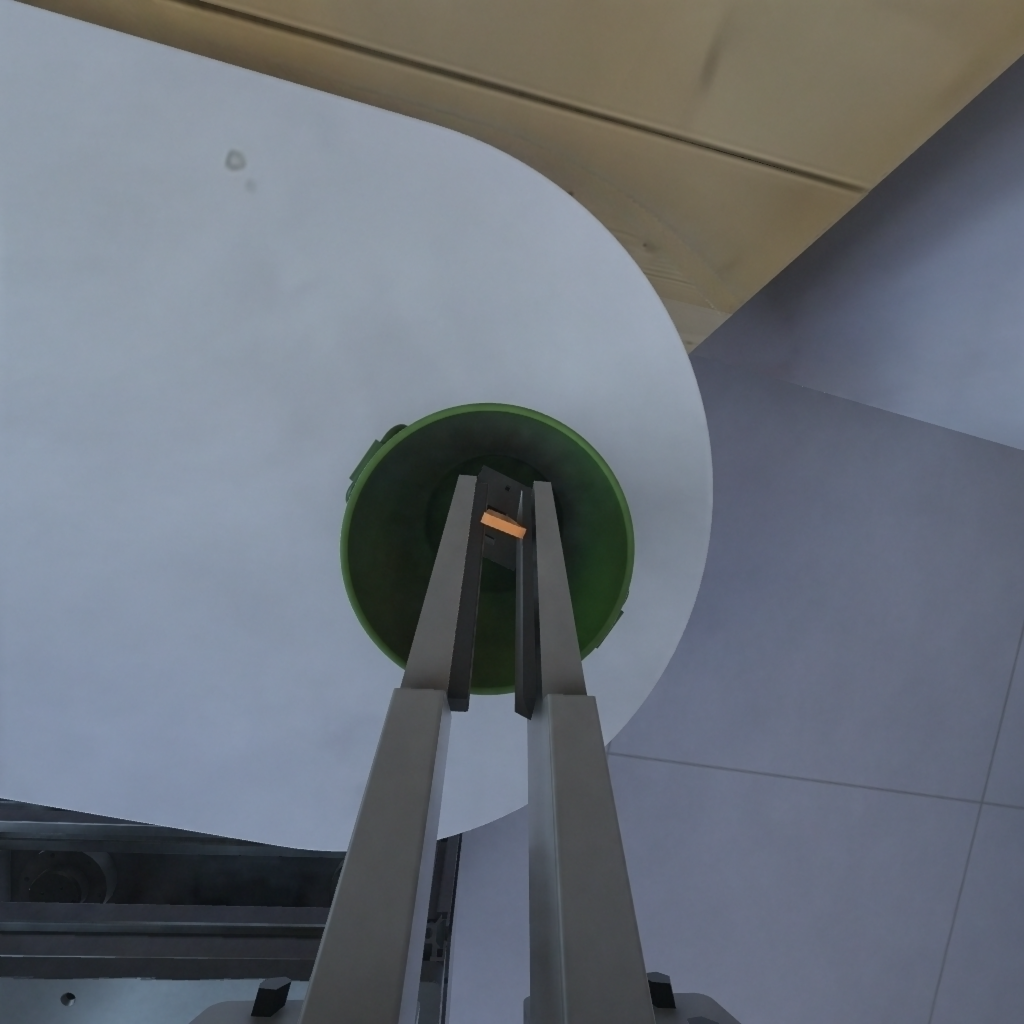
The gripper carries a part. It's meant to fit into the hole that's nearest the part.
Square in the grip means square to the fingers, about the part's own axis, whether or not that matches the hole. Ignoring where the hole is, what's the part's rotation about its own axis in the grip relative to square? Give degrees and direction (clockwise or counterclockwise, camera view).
18° clockwise
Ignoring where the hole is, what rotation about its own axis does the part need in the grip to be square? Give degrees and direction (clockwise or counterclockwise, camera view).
18° counterclockwise
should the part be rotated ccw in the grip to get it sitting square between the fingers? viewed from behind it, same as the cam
yes
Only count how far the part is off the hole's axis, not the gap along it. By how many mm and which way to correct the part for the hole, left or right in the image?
0.8 mm left
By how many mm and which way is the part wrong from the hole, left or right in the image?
0.8 mm right
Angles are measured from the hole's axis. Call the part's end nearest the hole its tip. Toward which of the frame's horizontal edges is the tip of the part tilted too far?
Toward the bottom edge
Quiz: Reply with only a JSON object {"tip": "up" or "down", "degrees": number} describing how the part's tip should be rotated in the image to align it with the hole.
{"tip": "up", "degrees": 2}
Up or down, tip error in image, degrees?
Down 2°
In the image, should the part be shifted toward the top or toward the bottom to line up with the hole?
Toward the top
